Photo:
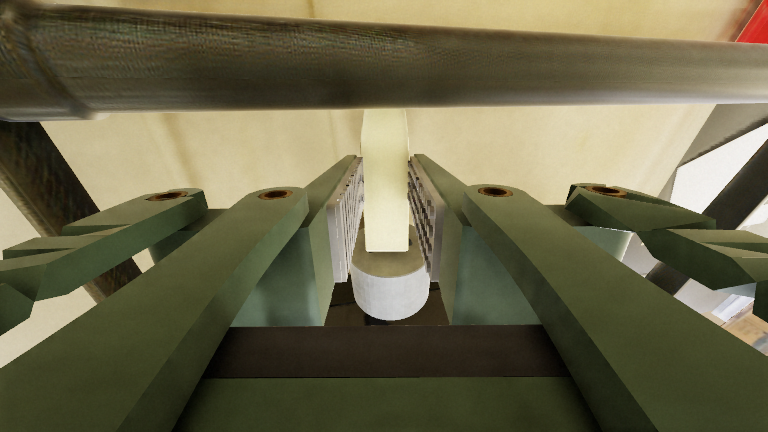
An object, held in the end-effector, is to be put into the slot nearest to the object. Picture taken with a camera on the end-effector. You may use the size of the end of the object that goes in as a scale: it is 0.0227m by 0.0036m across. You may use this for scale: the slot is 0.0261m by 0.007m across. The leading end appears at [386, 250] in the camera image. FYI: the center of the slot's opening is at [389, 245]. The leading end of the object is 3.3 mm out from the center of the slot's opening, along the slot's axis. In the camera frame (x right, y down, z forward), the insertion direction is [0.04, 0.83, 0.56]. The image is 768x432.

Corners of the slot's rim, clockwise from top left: [366, 245], [409, 237], [413, 245], [368, 253]
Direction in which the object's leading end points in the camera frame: [0.02, 0.95, 0.32]
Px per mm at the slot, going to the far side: 1.1
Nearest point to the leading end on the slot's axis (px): [389, 240]
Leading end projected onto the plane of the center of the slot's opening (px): [387, 255]

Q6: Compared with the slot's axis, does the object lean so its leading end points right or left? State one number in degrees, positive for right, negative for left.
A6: -0.9

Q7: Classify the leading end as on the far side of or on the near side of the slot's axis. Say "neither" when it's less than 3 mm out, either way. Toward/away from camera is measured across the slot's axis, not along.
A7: Near side

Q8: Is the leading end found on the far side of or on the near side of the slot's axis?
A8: Near side

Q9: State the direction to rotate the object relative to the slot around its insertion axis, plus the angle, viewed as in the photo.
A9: counterclockwise, 13.5°

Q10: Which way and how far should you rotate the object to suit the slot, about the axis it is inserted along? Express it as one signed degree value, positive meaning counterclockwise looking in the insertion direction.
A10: +13.5°

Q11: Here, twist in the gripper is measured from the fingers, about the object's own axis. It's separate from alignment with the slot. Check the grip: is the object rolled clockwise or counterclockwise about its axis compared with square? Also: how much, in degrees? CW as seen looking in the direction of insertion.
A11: Clockwise, 0.6°

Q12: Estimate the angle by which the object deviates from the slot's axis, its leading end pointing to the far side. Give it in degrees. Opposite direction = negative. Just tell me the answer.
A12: -15.0

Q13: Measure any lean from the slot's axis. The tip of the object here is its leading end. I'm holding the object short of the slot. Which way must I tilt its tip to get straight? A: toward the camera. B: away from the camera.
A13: B
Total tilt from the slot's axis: 15.0°
